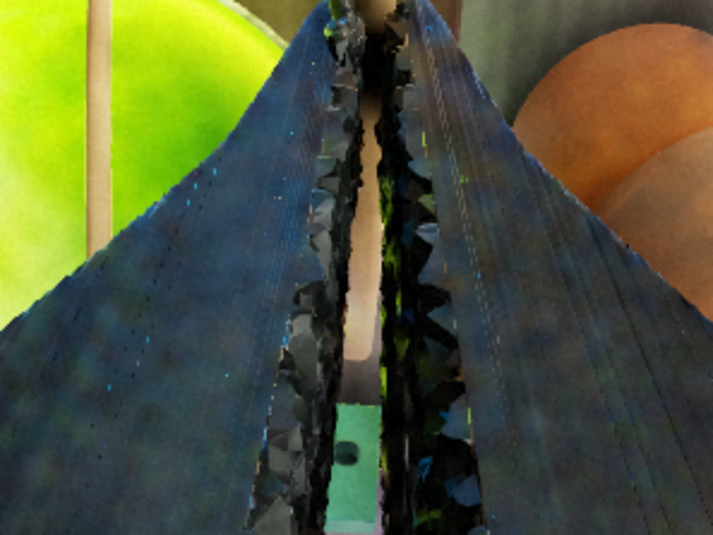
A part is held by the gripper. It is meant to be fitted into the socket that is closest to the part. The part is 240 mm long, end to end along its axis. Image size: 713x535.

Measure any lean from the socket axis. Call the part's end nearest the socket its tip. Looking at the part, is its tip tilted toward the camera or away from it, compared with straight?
away
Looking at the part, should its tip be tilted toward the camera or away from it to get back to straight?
toward
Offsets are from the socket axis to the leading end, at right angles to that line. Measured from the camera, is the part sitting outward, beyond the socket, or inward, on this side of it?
Inward
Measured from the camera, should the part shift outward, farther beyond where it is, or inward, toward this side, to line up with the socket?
Outward
